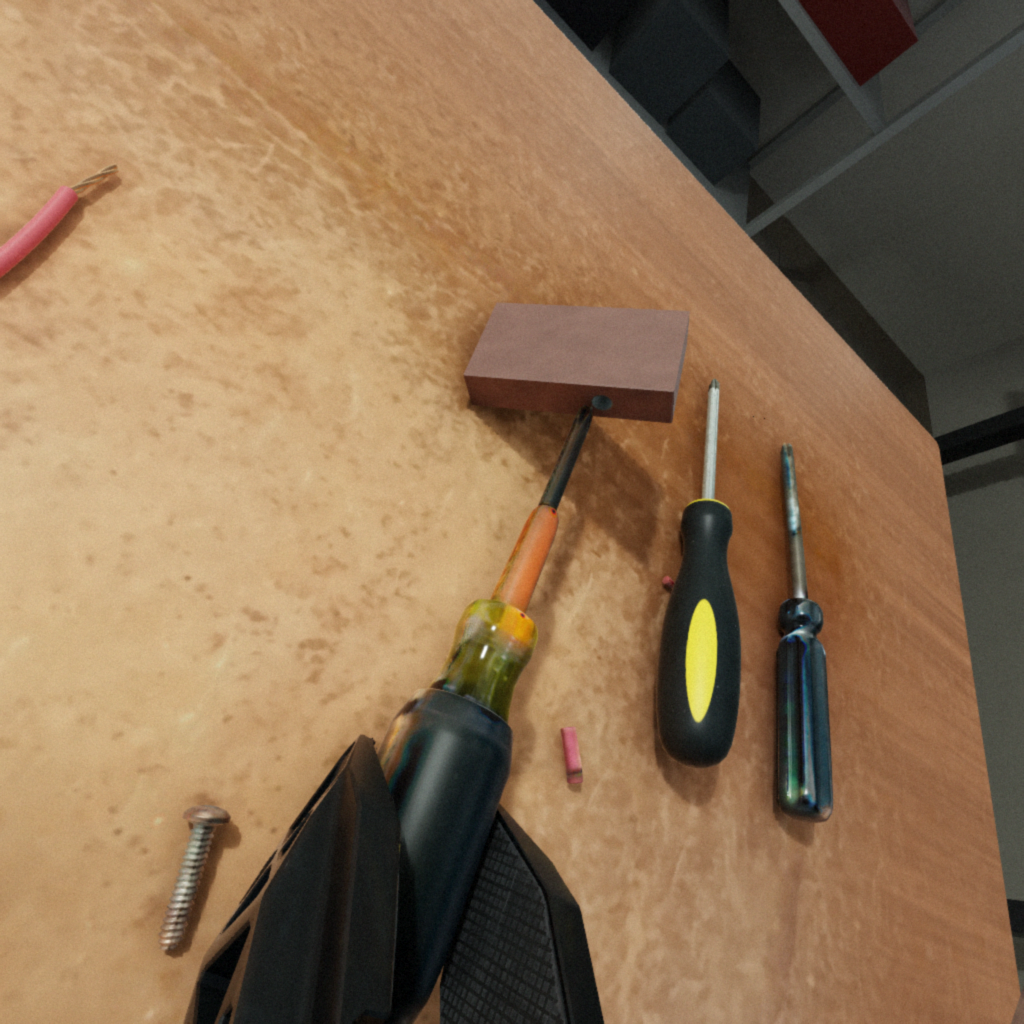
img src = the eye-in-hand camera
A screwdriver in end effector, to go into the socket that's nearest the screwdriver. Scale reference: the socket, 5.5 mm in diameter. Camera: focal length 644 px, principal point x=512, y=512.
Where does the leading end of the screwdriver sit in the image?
x=588, y=408

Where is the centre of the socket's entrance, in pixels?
x=601, y=402

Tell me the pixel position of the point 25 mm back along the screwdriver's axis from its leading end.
x=560, y=474

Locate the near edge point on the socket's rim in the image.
x=603, y=396

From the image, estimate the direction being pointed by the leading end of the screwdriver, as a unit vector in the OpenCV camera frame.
[0.35, -0.77, 0.53]

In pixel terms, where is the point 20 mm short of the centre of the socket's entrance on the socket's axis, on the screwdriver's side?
x=587, y=456

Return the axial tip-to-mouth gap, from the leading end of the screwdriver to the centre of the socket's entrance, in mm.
1.0

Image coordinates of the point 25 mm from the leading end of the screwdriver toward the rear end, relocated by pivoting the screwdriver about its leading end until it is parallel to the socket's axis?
x=568, y=476

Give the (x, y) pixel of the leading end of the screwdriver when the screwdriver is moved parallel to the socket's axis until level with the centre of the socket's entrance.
x=589, y=405

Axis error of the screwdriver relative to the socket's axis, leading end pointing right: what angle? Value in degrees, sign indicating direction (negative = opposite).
5

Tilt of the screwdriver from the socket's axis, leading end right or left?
Right

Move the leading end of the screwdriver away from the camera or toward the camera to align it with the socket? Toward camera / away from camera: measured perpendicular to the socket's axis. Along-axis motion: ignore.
Toward

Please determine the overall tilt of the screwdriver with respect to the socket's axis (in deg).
5
